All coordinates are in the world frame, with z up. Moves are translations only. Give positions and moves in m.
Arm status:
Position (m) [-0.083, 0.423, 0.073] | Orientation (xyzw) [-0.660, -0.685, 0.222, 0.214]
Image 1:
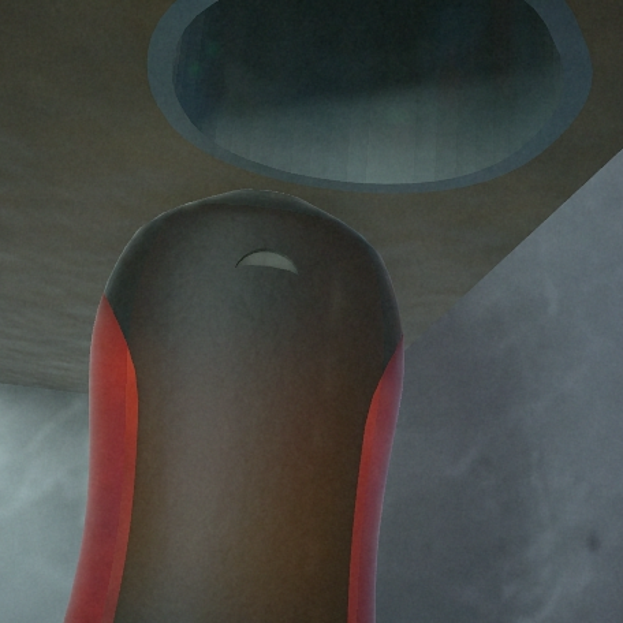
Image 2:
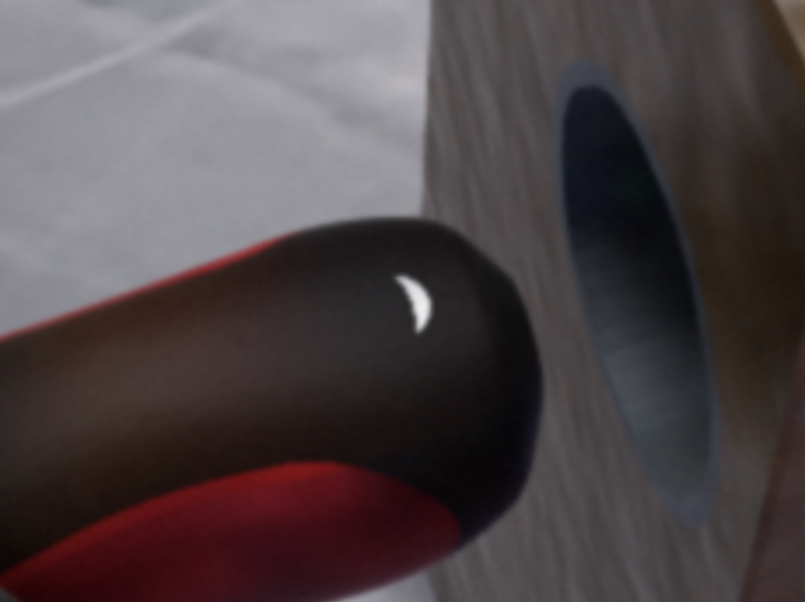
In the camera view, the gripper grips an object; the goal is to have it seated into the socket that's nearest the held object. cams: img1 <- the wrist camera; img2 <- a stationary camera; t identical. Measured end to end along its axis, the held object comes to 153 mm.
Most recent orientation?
[-0.660, -0.685, 0.222, 0.214]
